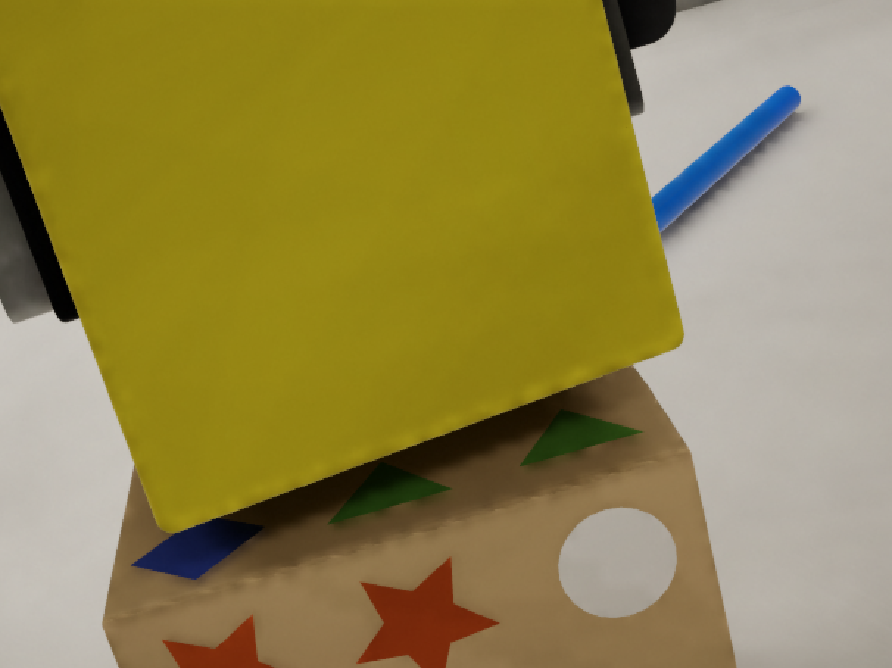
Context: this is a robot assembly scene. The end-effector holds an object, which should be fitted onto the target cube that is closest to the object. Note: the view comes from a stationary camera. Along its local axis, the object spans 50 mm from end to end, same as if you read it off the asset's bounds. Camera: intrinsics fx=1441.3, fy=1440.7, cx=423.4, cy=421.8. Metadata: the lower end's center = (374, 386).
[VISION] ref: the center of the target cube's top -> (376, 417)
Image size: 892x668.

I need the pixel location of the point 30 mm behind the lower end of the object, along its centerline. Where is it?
(283, 98)

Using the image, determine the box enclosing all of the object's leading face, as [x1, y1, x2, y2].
[128, 278, 694, 542]

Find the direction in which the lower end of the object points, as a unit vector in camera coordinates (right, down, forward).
[0.28, 0.92, 0.29]

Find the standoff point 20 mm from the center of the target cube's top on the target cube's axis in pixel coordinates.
(323, 236)

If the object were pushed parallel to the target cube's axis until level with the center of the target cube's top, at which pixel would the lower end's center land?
(383, 418)

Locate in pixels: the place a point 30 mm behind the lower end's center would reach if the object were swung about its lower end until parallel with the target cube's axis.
(292, 99)

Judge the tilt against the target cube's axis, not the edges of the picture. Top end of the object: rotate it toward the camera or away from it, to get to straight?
Toward

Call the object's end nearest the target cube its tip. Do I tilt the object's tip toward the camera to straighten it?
No.

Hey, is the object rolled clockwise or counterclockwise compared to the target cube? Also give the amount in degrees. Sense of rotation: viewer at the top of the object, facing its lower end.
counterclockwise, 10.5°

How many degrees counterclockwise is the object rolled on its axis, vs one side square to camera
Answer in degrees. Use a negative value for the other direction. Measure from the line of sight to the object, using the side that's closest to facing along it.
+8.7

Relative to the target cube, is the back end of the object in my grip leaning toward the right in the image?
No

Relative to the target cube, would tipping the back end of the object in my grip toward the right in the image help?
Yes

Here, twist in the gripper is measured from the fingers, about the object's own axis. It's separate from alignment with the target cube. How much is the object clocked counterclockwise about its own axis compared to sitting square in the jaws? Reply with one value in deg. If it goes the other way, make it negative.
+10.2
